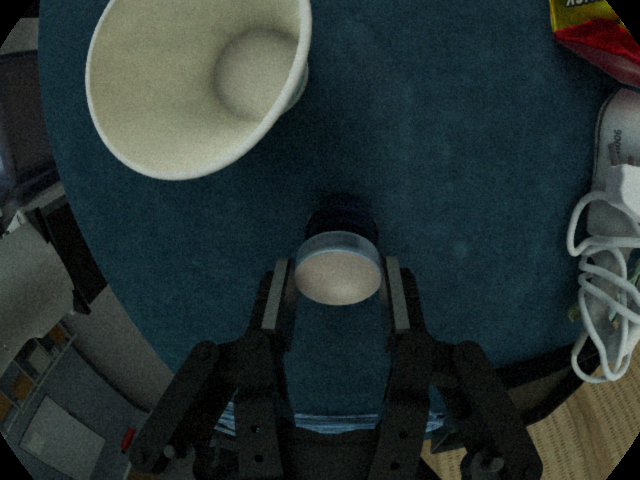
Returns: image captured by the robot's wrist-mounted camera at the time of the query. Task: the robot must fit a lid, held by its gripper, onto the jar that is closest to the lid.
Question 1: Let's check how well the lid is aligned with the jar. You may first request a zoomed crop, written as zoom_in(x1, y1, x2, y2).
zoom_in(260, 170, 420, 330)
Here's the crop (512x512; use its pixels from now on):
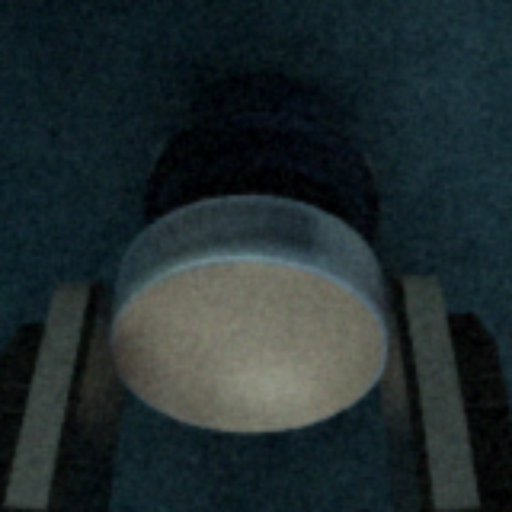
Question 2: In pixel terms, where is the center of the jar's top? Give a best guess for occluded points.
(260, 254)
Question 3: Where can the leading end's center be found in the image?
(249, 295)
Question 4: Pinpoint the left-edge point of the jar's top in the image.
(149, 251)
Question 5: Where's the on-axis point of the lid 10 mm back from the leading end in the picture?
(248, 346)
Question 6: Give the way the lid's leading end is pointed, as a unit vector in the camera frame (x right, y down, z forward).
[0.06, -0.68, 0.73]
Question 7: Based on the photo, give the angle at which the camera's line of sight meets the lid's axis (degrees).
48
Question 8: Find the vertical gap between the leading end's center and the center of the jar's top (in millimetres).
11
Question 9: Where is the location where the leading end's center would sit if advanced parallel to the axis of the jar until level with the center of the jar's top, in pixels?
(251, 254)
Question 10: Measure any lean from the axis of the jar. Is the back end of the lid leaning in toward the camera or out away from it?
away
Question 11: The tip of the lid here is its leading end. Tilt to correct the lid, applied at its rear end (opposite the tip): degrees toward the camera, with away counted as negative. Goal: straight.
12°
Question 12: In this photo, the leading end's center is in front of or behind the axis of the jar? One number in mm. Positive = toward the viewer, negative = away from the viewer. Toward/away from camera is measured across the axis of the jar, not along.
0
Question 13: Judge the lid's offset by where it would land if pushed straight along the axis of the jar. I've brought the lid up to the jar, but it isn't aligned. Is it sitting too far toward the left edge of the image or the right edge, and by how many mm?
The left edge, 2 mm
